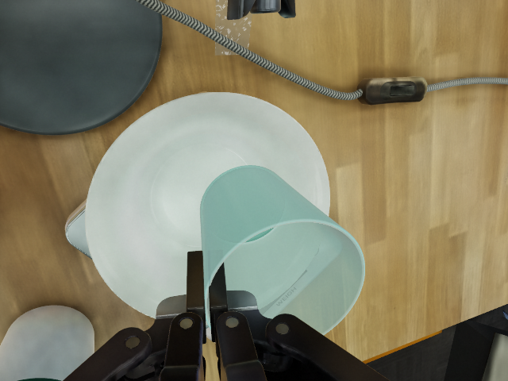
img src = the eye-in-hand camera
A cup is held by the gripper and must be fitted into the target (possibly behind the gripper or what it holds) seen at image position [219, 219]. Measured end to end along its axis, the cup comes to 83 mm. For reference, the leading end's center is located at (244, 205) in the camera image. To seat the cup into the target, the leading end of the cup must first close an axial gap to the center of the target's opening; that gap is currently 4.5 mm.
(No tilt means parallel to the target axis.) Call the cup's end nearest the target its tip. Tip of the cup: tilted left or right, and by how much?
Right by 3°
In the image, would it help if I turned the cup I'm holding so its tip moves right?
No
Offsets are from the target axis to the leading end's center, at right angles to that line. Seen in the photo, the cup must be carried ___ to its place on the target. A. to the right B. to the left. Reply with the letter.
B
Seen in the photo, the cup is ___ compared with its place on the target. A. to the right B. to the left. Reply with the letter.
A
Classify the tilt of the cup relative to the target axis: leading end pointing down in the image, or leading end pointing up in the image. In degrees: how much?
up, 8 degrees
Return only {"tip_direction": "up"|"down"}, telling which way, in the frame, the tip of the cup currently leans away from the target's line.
{"tip_direction": "up"}
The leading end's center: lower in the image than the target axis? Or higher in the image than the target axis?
higher
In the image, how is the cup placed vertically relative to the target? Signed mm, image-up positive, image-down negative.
+9 mm
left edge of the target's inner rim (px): (90, 236)
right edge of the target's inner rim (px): (326, 206)
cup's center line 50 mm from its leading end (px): (268, 251)
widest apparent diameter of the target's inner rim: 243 px
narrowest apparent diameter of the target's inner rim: 217 px
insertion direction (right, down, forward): [-0.32, -0.31, 0.90]
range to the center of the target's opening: 24.8 cm
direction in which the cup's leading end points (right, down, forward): [-0.27, -0.44, 0.86]
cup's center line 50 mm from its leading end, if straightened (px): (272, 239)
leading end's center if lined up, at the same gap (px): (221, 222)
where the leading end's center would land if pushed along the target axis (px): (242, 203)
